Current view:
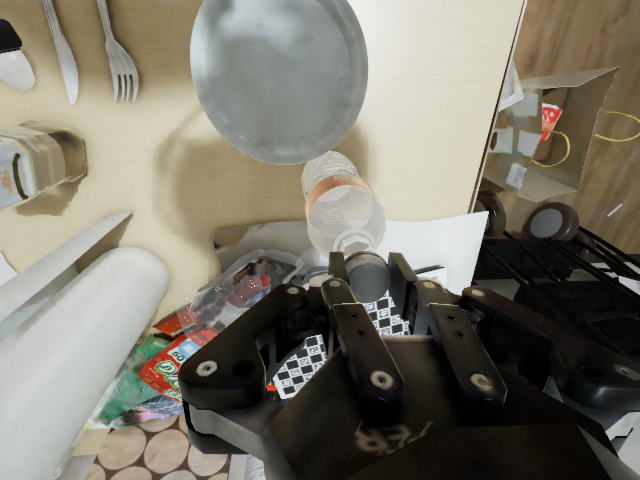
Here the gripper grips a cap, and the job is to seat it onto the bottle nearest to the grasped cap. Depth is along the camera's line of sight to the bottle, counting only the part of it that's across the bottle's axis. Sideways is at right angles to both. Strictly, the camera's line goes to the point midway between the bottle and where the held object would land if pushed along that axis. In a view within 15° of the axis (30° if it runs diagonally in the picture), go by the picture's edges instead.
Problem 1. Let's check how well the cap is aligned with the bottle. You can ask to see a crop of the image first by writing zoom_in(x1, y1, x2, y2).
zoom_in(300, 200, 410, 310)
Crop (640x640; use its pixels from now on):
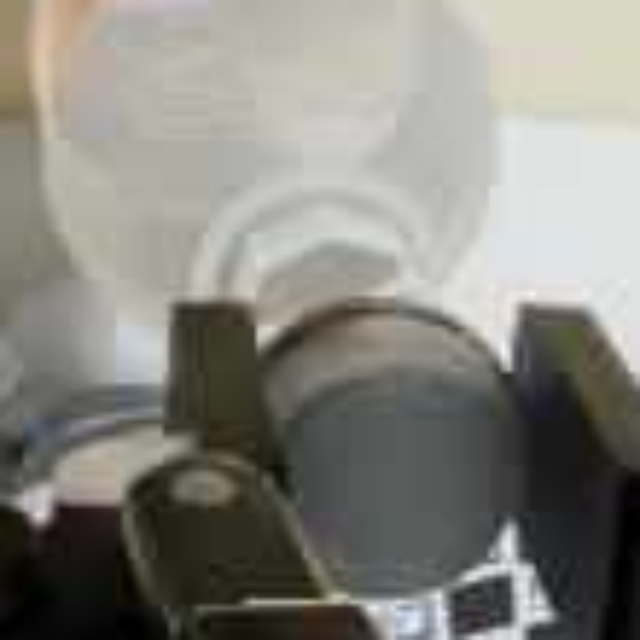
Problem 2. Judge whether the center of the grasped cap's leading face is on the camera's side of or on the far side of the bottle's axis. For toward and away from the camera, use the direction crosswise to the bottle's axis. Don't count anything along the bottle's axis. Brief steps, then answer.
Leading end at (371, 434), bottle at (331, 319)
Gap along the axis ≈ 30.5 mm
Pushed straight on, it lands at (315, 286)
Its miss has a component of 36.6 px towards the camera
Scale that way ≈ 7.25 px/mm
Offset = 36.6 / 7.25 = 5.0 mm
Answer: camera's side
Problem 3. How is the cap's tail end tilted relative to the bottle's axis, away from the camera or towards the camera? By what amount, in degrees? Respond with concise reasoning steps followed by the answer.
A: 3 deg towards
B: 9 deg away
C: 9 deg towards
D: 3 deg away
Leading end at (371, 434)
10 mm back along its center line: (389, 479)
If it were straight, that would be at (394, 493)
The difference has a component of 13.4 px towards the camera
At about 8.37 px/mm, that's 13.4 / 8.37 = 1.6 mm
Its tail end leans asin(1.6 / 10) = 9° that way, so its leading end points away from the camera
Answer: C
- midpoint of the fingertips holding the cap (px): (368, 390)
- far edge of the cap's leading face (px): (418, 556)
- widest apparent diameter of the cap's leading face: 293 px
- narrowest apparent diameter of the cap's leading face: 266 px
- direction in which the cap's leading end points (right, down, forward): [-0.02, -0.32, 0.95]
